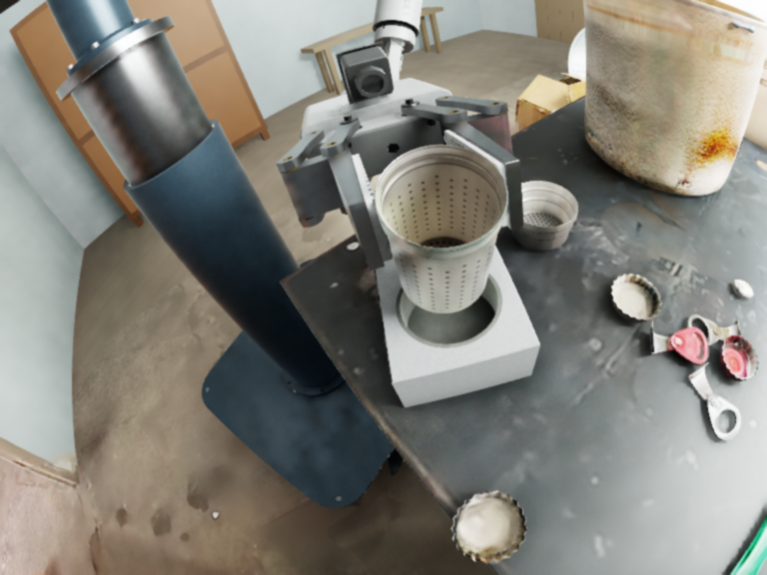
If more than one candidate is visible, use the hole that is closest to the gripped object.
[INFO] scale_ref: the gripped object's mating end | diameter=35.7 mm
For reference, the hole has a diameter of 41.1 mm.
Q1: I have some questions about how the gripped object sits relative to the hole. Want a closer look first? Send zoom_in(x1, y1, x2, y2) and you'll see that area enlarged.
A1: zoom_in(260, 40, 590, 370)
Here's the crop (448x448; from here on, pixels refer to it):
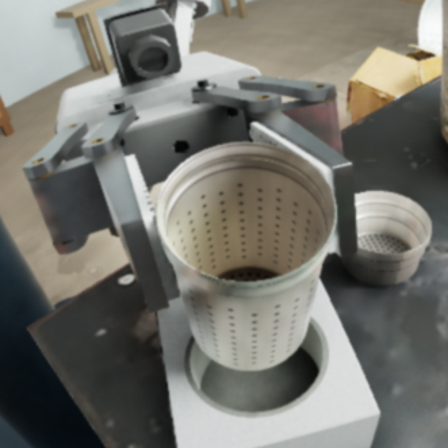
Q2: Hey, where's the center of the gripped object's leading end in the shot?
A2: [249, 317]
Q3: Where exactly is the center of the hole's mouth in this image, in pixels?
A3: [255, 353]
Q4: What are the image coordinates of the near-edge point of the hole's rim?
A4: [264, 411]
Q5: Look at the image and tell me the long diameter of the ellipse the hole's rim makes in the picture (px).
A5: 134 px
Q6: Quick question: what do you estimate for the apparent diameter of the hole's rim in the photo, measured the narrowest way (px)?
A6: 108 px
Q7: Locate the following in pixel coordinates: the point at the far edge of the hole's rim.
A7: [248, 303]
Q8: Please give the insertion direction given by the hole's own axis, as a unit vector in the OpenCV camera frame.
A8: [0.23, 0.61, 0.75]
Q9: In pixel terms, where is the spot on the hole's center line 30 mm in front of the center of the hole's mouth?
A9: [245, 284]
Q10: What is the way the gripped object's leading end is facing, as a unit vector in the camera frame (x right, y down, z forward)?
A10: [0.16, 0.40, 0.90]
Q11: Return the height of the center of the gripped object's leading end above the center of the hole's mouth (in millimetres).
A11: 8 mm
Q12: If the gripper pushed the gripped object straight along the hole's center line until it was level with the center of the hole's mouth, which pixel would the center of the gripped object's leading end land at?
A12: [251, 334]
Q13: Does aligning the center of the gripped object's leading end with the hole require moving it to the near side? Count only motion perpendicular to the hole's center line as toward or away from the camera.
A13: Yes
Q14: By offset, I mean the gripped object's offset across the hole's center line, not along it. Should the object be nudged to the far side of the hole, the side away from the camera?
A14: No
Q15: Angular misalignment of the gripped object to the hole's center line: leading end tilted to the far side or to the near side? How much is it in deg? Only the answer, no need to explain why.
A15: Far side, 15 degrees
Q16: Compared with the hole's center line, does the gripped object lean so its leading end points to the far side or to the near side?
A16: Far side
